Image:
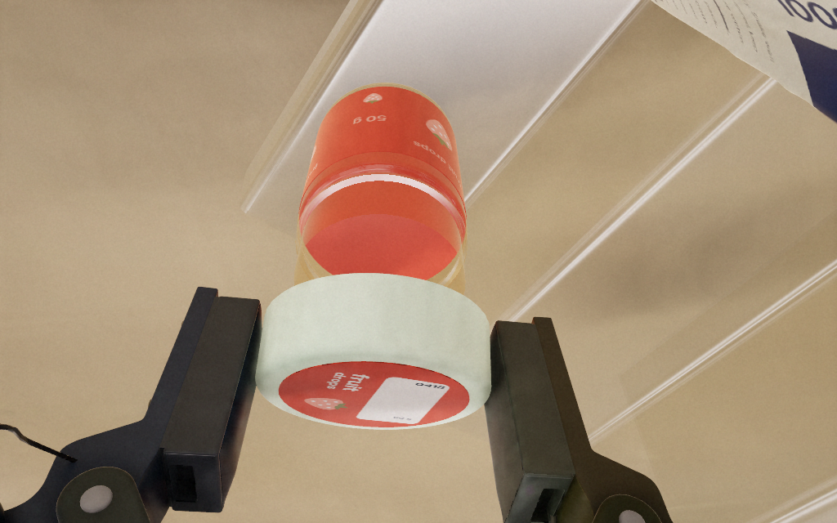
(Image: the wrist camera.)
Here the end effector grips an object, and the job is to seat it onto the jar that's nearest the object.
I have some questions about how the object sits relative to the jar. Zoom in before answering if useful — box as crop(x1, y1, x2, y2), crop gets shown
crop(160, 50, 560, 450)
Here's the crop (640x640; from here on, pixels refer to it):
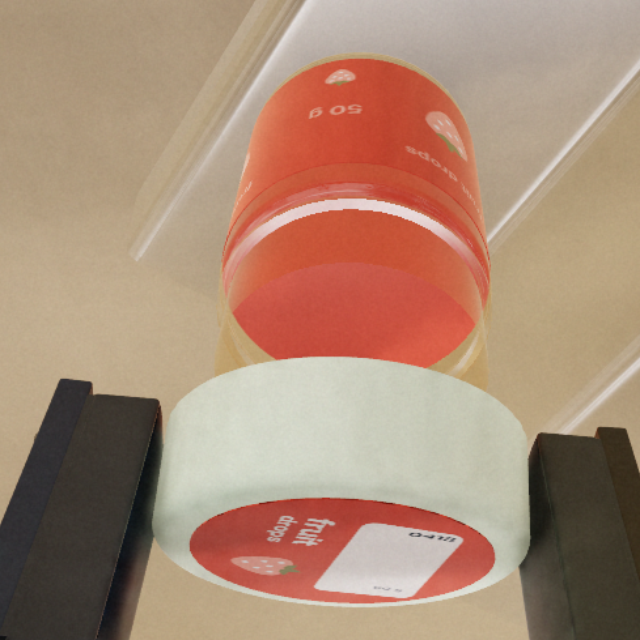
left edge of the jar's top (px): (212, 368)
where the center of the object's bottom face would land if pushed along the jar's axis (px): (353, 366)
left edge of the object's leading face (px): (168, 436)
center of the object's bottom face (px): (348, 445)
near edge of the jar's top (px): (359, 261)
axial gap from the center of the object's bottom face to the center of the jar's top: 19.4 mm
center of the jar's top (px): (352, 377)
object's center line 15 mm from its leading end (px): (342, 538)
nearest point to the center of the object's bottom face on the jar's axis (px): (347, 456)
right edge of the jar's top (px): (489, 385)
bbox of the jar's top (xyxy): [214, 262, 488, 472]

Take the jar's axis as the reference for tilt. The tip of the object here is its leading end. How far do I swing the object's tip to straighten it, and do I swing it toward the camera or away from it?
20°, away from the camera

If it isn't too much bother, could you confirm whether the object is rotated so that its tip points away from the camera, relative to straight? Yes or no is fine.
No

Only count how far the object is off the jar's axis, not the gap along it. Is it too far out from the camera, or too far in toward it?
Too far in toward the camera, 2.4 mm.
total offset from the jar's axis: 2.4 mm
